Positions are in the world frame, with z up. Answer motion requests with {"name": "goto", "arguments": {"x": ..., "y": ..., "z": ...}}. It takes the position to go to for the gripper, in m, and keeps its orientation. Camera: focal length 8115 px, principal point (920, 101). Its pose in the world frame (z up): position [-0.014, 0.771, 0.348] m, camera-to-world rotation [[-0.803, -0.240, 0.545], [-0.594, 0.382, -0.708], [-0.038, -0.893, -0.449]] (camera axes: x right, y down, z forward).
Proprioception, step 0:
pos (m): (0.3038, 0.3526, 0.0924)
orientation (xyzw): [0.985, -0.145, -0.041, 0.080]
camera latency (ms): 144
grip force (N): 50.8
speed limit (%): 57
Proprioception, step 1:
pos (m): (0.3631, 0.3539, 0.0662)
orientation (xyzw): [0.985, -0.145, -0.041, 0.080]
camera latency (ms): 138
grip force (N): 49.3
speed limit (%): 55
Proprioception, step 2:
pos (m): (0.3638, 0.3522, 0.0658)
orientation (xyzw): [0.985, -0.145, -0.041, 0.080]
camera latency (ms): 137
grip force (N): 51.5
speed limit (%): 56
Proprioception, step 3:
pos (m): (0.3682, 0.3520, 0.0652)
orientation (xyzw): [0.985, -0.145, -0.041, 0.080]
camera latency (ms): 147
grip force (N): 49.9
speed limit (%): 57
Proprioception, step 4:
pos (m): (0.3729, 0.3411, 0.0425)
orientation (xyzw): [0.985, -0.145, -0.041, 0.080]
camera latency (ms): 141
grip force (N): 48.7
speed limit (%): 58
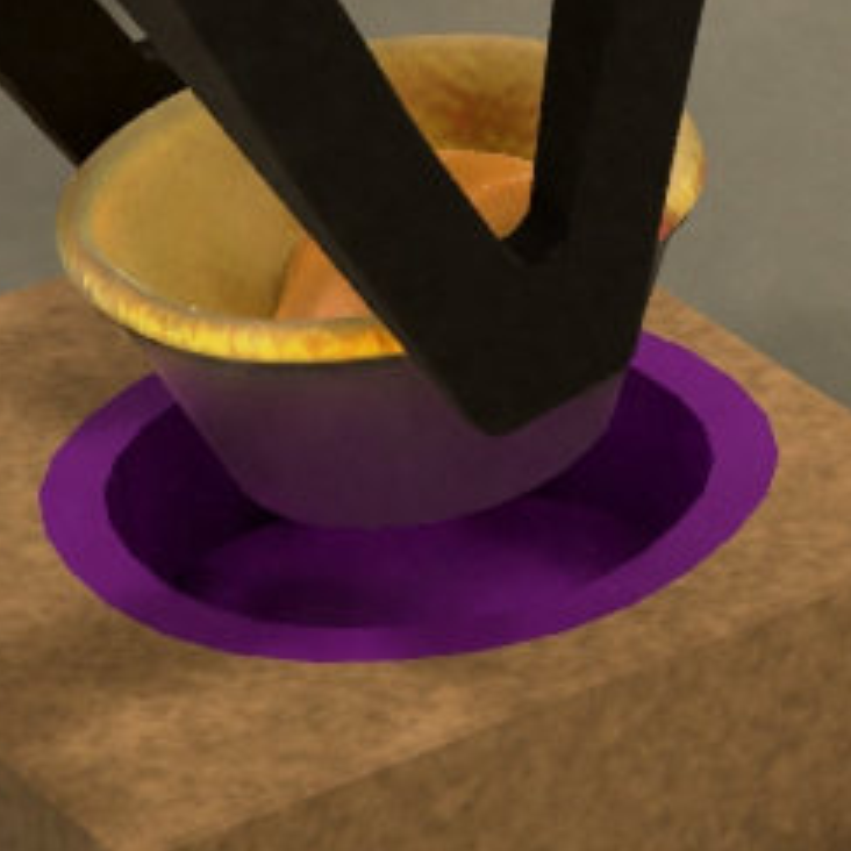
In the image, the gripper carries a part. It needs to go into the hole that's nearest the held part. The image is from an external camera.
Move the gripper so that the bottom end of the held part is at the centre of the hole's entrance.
{"name": "goto", "arguments": {"x": 0.3737, "y": 0.3423, "z": 0.0397}}
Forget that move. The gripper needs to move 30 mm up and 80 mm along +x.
{"name": "goto", "arguments": {"x": 0.4529, "y": 0.3411, "z": 0.0725}}
